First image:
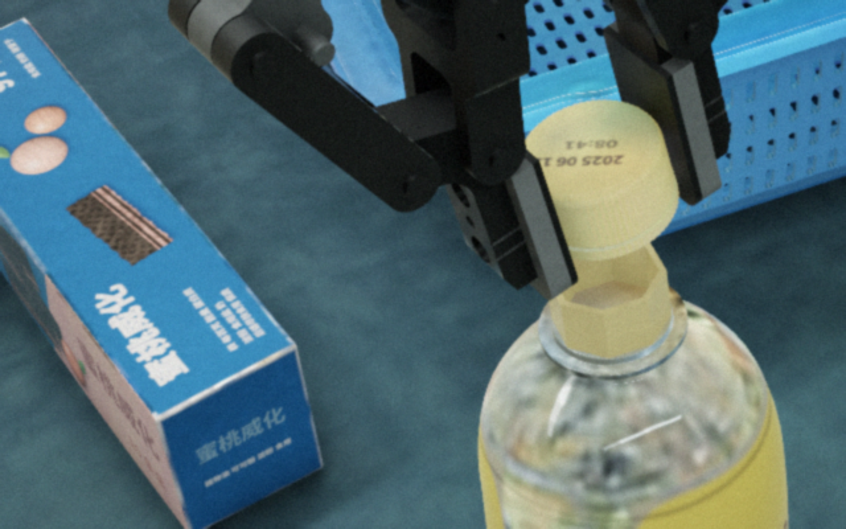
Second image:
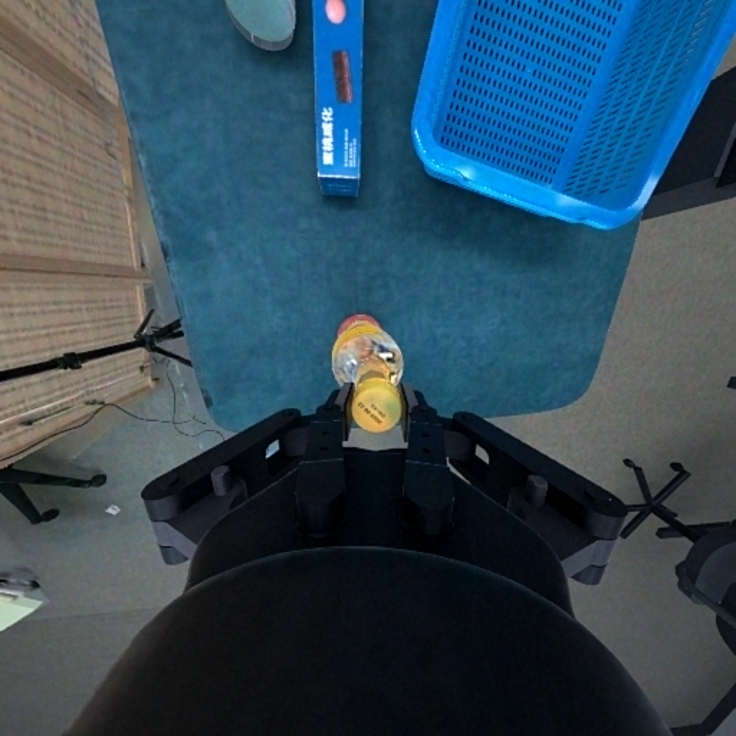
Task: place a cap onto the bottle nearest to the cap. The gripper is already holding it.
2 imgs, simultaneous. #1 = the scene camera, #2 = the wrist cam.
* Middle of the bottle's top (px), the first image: [605, 272]
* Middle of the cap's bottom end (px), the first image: [605, 206]
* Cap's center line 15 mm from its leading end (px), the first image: [590, 154]
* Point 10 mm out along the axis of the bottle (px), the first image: [600, 237]
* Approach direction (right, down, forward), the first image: [0.15, 0.73, 0.66]
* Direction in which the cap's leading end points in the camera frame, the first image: [0.25, 0.67, 0.70]
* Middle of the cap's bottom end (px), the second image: [376, 399]
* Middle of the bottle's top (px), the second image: [372, 384]
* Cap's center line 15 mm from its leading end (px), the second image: [376, 409]
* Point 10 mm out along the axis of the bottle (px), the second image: [374, 389]
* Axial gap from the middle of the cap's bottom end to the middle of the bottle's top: 20.3 mm
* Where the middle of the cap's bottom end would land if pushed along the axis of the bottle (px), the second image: [373, 387]
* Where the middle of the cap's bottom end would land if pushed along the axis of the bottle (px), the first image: [615, 278]
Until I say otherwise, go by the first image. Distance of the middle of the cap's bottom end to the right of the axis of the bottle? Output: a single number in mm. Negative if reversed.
1.8
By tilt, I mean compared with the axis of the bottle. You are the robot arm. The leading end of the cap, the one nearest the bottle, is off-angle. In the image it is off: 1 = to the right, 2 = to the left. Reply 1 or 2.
1
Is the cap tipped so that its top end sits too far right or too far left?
left
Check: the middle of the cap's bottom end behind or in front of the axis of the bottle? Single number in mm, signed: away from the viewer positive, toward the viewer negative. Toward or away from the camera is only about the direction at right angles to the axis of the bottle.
-2.2
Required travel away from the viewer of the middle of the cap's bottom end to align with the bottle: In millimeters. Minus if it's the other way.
2.2
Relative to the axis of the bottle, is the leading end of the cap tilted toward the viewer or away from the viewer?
Away
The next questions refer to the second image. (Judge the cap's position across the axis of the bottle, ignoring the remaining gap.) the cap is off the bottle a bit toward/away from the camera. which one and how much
away, 2.8 mm
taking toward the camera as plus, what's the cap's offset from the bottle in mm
-2.8 mm
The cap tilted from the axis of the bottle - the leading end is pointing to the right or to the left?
Right
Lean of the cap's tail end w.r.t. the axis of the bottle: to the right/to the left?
Left
